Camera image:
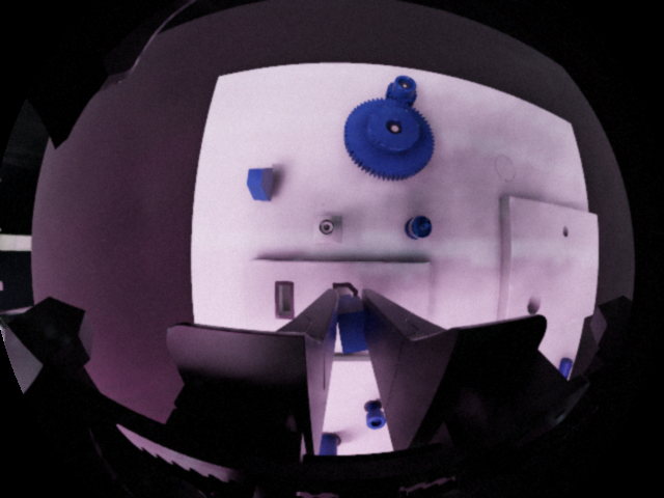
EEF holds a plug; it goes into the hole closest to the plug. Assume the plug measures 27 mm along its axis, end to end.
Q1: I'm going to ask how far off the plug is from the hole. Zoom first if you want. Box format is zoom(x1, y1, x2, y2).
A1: zoom(290, 250, 400, 360)
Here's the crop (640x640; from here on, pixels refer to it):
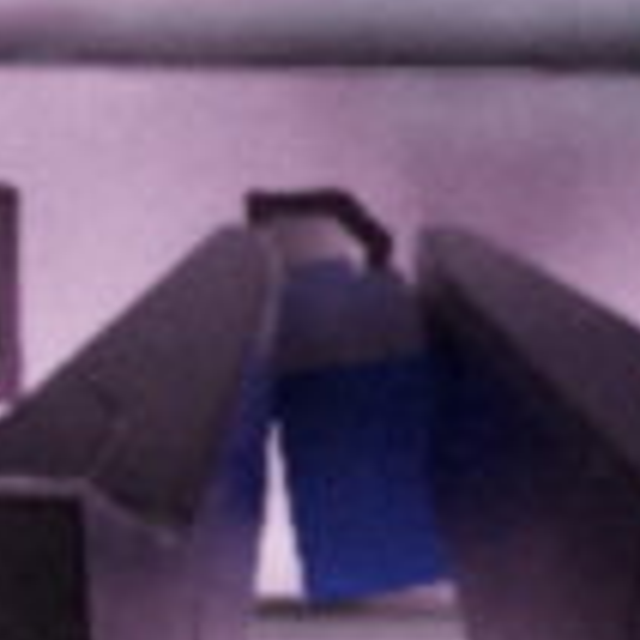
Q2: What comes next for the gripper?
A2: Tilt the plug's rear end 2° left and 11° up in the image, pivoting on its leading end. Move the plug 0.2 cm left. Then guide it straight in.
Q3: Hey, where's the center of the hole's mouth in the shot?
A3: (316, 301)
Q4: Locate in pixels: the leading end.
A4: (338, 340)
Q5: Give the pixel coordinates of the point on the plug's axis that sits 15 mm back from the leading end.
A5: (351, 414)
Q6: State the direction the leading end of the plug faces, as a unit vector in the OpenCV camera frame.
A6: [-0.01, -0.18, 0.98]
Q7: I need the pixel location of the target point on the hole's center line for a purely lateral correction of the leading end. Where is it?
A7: (321, 338)
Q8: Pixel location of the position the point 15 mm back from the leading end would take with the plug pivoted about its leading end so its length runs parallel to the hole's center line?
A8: (345, 383)
